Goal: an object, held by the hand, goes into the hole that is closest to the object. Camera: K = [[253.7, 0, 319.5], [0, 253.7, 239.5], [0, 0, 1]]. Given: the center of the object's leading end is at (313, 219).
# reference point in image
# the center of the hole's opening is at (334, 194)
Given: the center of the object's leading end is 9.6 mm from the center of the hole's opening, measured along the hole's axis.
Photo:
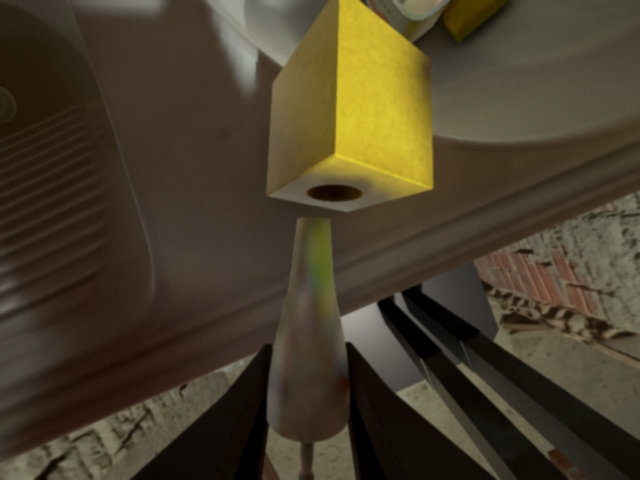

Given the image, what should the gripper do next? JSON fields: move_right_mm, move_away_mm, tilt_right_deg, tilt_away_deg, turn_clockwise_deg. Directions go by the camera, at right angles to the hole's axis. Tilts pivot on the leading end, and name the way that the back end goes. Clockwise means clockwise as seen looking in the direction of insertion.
{"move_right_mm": 7.3, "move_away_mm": -0.1, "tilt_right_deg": 0, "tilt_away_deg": -5, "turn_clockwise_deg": 0}
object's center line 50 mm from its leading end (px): (309, 357)
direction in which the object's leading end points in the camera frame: [0.03, -1.00, 0.03]
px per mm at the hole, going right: 2.7
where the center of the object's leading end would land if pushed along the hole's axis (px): (314, 193)
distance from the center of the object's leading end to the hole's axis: 7.3 mm
